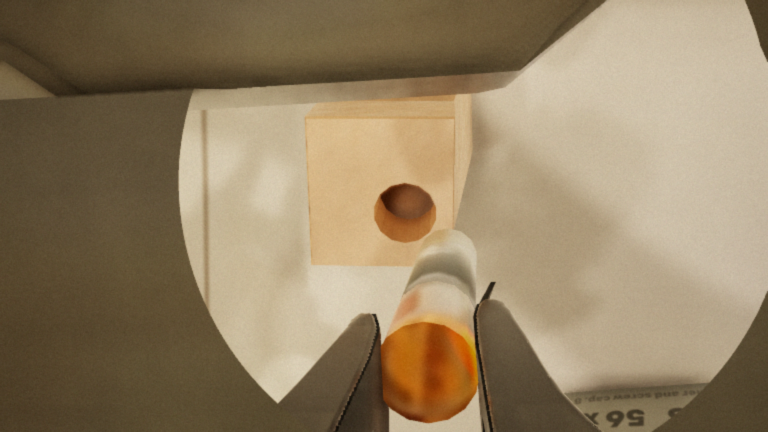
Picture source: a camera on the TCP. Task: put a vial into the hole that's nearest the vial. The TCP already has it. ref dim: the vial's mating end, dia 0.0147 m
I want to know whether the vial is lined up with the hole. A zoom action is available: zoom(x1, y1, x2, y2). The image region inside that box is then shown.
zoom(330, 150, 580, 400)
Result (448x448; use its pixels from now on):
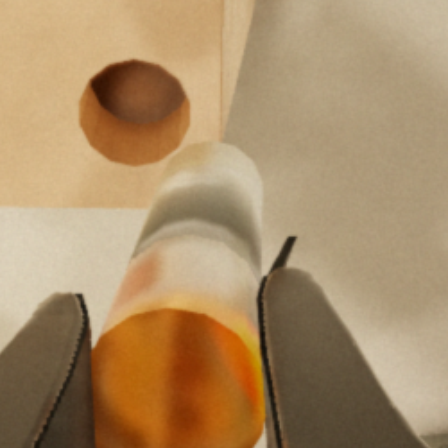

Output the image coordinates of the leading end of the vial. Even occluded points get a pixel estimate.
[211, 190]

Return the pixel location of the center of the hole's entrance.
[134, 113]

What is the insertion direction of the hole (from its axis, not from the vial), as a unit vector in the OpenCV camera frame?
[0.08, -0.31, 0.95]

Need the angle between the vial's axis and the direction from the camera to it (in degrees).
13°

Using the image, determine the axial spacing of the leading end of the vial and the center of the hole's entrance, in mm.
29.0 mm

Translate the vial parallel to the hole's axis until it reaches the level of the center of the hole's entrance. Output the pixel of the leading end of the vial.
[210, 125]

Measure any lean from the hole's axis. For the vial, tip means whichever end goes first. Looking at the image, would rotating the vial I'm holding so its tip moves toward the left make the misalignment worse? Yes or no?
No

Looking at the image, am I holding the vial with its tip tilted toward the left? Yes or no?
No

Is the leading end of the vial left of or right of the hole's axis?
right

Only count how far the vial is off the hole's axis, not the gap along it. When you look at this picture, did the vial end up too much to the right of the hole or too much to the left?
right

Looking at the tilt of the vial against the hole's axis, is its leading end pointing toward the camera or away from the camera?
away

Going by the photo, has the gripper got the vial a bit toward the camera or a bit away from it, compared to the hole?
A bit away from the camera, 1.1 mm.

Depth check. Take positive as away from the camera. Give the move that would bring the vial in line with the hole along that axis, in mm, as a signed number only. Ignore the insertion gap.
-1.1
